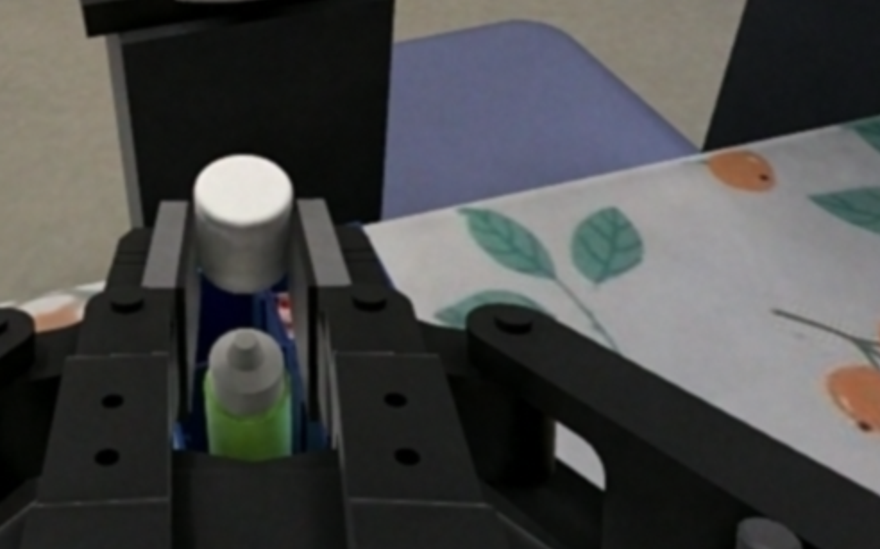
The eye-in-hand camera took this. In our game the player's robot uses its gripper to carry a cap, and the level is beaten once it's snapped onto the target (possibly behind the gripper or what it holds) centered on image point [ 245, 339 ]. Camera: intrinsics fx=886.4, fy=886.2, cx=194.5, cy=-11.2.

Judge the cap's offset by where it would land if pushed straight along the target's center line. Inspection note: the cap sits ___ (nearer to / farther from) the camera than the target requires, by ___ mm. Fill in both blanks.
Farther from, 3.6 mm

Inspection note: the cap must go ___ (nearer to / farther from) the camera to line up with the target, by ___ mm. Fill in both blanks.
Nearer to, 3.6 mm
